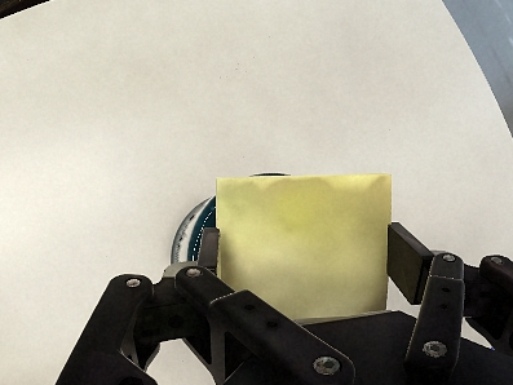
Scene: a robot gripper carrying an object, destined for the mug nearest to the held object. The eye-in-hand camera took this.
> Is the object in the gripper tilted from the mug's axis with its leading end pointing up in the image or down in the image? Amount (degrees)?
Up, 12°
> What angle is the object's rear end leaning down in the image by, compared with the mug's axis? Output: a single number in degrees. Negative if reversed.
+12
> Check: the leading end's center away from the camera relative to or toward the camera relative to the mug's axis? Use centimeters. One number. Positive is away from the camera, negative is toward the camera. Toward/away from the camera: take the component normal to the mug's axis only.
+0.03
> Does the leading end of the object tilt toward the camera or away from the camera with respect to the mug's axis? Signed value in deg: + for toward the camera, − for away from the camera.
-13
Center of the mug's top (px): [279, 260]
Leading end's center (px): [301, 260]
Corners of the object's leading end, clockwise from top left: [215, 173], [381, 173], [374, 334], [216, 341]
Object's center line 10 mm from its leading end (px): [304, 265]
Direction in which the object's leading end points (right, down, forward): [0.03, 0.02, 1.00]
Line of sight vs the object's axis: 15°
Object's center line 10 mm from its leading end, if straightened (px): [310, 260]
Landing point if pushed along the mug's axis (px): [280, 260]
